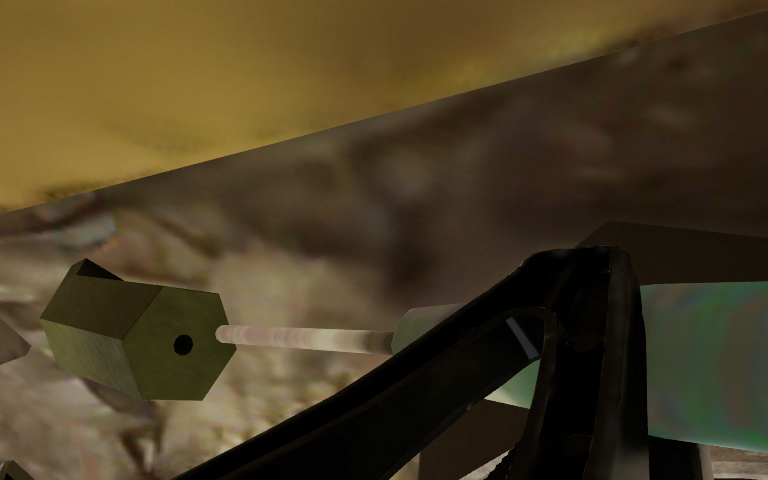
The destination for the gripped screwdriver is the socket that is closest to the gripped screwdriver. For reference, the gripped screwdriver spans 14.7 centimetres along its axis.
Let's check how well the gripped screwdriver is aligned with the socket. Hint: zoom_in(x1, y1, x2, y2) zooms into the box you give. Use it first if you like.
zoom_in(150, 270, 330, 450)
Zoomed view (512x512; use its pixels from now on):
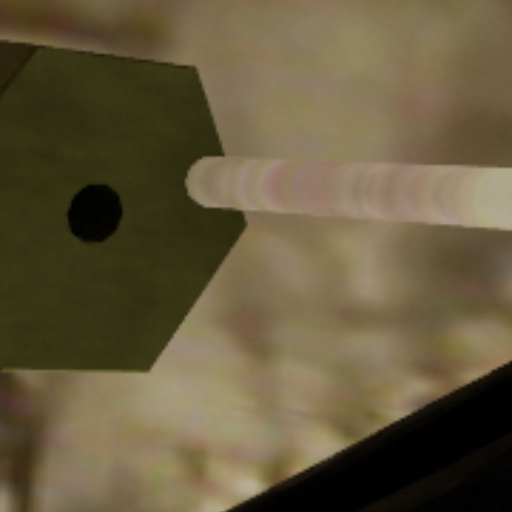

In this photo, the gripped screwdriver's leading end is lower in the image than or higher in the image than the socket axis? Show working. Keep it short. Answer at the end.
Leading end at (199, 180), socket at (95, 213)
Gap along the axis ≈ 8.6 mm
Pushed straight in, it lands at (143, 169)
Its miss has a component of 53.1 px toward the top of the picture
Scale that way ≈ 12.66 px/mm
Offset = 53.1 / 12.66 = 4.2 mm
So: higher

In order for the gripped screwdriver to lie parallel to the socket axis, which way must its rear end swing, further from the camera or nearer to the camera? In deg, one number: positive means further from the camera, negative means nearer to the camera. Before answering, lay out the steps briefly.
Leading end at (199, 180)
30 mm back along its center line: (426, 194)
If it were straight, that would be at (433, 227)
The difference has a component of 14.6 px nearer to the camera
At about 11.73 px/mm, that's 14.6 / 11.73 = 1.2 mm
Its rear end leans asin(1.2 / 30) = 2° that way, so its leading end points further from the camera
So: 2

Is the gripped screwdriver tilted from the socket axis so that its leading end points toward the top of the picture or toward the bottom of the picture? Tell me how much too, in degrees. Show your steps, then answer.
Leading end at (199, 180)
30 mm back along its center line: (426, 194)
If it were straight, that would be at (433, 227)
The difference has a component of 31.2 px toward the top of the picture
At about 15.09 px/mm, that's 31.2 / 15.09 = 2.1 mm
Its rear end leans asin(2.1 / 30) = 4° that way, so its leading end points toward the bottom of the picture
So: down, 4°

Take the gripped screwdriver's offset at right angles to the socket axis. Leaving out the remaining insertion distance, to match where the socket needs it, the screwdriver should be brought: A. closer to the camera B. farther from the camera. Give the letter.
A

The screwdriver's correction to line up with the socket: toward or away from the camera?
Toward

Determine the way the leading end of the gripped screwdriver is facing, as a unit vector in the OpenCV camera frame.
[-0.68, 0.07, 0.73]

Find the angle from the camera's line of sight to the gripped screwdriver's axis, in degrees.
30°
